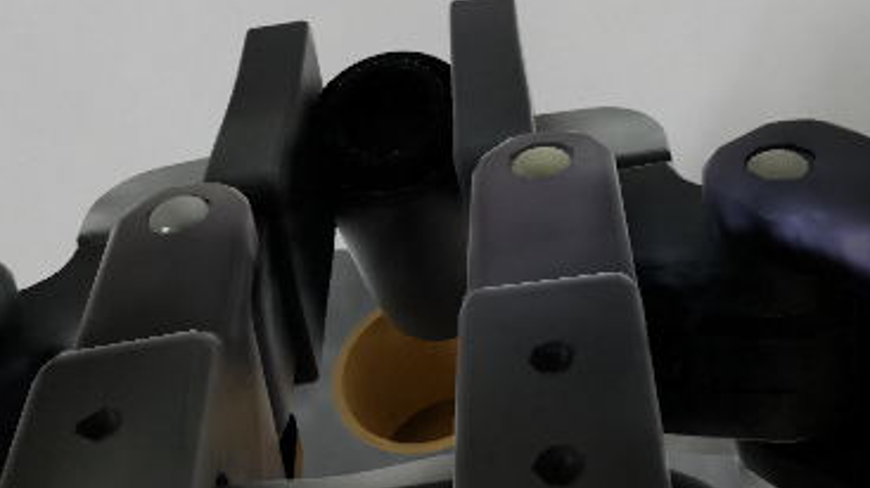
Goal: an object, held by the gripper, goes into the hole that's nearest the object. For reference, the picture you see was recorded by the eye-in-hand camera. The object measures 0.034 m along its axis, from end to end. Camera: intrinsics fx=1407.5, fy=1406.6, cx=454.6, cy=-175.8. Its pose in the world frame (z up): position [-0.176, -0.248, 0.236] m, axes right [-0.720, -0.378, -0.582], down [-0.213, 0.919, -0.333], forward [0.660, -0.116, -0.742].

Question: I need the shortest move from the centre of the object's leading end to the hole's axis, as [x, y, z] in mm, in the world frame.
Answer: [3.0, 2.6, 2.3]
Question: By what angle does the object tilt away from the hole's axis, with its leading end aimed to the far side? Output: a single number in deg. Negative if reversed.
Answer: 11
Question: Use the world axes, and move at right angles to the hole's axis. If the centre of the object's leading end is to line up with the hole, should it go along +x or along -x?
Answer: +x
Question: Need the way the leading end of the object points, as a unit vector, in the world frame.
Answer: [0.14, 0.55, -0.82]
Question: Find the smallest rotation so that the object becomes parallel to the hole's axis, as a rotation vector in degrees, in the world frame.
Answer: [8, 6, 6]
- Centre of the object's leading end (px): [441, 279]
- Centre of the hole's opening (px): [426, 365]
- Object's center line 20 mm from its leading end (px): [410, 183]
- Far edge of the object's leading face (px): [424, 223]
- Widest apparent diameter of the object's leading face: 137 px
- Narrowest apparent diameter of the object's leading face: 120 px
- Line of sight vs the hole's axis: 41°
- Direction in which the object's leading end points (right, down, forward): [0.17, 0.75, 0.64]
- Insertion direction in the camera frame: [0.18, 0.86, 0.48]
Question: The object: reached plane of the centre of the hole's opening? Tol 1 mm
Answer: No
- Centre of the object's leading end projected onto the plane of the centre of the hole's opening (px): [461, 357]
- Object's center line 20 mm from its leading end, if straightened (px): [408, 156]
